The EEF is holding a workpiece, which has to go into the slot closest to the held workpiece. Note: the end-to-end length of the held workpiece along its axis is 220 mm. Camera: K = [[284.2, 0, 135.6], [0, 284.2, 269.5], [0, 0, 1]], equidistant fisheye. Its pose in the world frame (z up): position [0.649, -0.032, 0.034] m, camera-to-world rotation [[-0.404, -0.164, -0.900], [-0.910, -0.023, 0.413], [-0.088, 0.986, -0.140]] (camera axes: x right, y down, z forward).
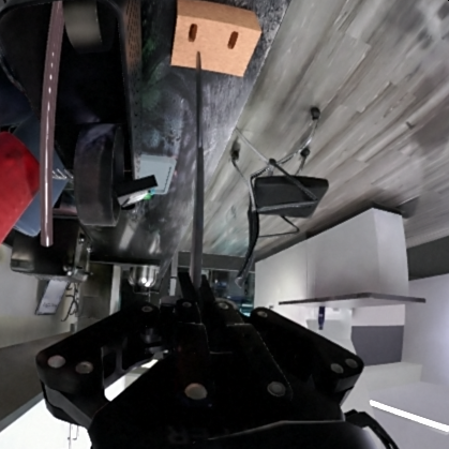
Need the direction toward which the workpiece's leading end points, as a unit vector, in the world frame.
[0.00, -0.01, -1.00]
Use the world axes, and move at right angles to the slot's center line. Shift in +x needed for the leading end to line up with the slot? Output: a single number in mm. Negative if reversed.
3.3
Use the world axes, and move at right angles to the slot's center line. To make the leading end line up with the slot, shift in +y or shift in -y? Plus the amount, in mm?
2.7 mm +y
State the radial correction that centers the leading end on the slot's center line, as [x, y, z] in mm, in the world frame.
[3.3, 2.7, 0.0]
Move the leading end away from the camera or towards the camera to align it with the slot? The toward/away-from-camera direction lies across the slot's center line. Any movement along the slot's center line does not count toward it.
Towards
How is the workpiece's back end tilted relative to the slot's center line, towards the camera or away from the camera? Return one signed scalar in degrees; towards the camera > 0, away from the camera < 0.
0
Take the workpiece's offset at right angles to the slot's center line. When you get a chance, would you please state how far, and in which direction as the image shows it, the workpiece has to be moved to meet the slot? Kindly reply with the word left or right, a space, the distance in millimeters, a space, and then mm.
left 3.3 mm
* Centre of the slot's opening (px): [192, 33]
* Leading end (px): [197, 53]
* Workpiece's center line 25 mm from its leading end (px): [198, 71]
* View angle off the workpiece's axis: 38 degrees
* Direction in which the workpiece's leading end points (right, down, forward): [0.09, -0.99, 0.13]
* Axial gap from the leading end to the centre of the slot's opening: 29.1 mm
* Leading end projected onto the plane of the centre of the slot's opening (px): [196, 35]
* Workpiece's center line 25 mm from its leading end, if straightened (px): [198, 71]
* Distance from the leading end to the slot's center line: 4.3 mm
